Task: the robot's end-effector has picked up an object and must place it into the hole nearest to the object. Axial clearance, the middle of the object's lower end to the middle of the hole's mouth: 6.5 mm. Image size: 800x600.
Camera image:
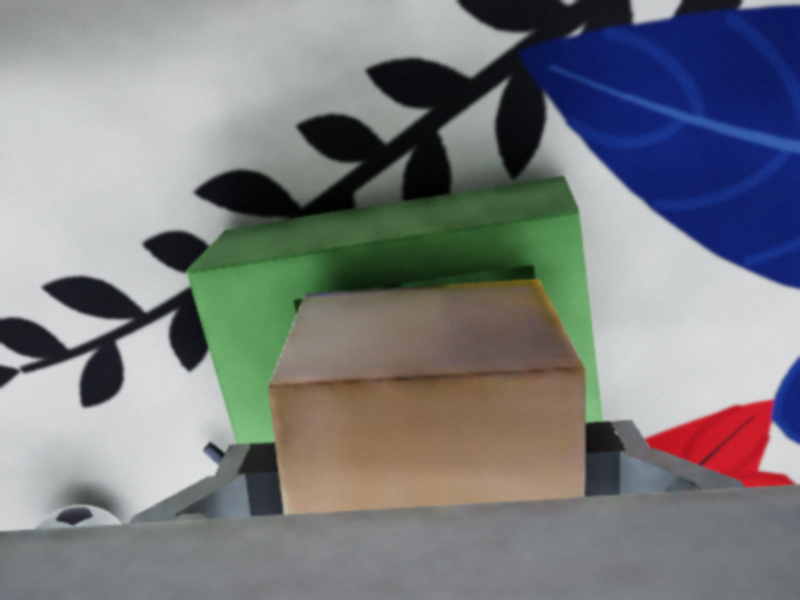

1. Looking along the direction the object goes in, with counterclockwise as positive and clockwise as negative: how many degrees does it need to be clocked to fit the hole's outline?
7°

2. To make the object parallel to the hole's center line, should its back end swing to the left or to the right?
Left

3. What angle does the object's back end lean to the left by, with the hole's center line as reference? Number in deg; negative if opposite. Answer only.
-4

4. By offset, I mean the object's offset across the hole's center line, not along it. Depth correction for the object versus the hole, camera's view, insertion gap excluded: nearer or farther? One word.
farther

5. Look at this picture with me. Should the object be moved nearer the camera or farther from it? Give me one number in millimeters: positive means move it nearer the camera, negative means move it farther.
-2.6 mm

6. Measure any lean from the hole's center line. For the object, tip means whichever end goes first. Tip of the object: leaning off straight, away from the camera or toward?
Away
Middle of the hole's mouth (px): [432, 391]
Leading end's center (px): [428, 393]
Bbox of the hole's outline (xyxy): [293, 264, 563, 501]
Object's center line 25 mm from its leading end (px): [430, 438]
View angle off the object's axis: 24°
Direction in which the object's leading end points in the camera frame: [0.01, -0.31, 0.95]
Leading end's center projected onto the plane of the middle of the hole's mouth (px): [429, 382]
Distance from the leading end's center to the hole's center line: 2.8 mm
